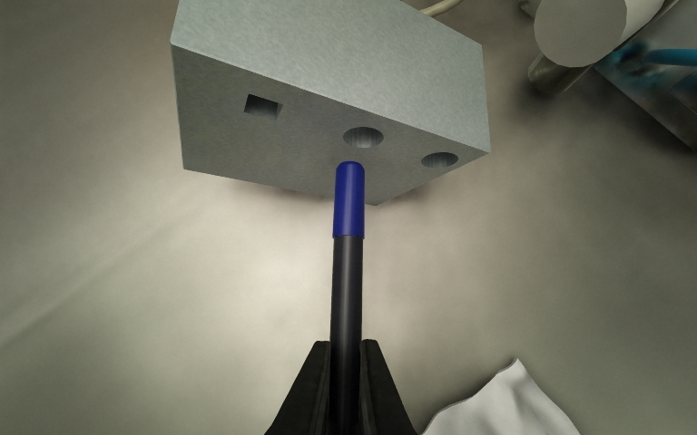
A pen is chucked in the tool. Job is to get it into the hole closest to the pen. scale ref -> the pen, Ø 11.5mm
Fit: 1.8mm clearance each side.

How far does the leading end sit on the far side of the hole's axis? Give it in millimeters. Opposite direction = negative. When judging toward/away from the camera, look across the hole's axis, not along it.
5.2
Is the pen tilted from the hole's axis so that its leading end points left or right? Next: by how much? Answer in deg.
Left, 1°
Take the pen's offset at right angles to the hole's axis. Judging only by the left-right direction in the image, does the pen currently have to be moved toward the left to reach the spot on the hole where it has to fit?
No
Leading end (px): [350, 166]
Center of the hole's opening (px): [363, 137]
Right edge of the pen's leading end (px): [364, 166]
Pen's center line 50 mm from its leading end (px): [346, 301]
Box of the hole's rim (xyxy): [343, 126, 383, 147]
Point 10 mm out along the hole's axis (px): [362, 162]
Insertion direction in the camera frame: [0.04, -0.97, 0.26]
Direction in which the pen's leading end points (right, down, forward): [0.03, -0.97, 0.26]
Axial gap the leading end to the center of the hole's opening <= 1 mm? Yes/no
No
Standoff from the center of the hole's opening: 9.2 mm
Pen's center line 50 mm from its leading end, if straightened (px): [344, 301]
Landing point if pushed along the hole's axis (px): [351, 144]
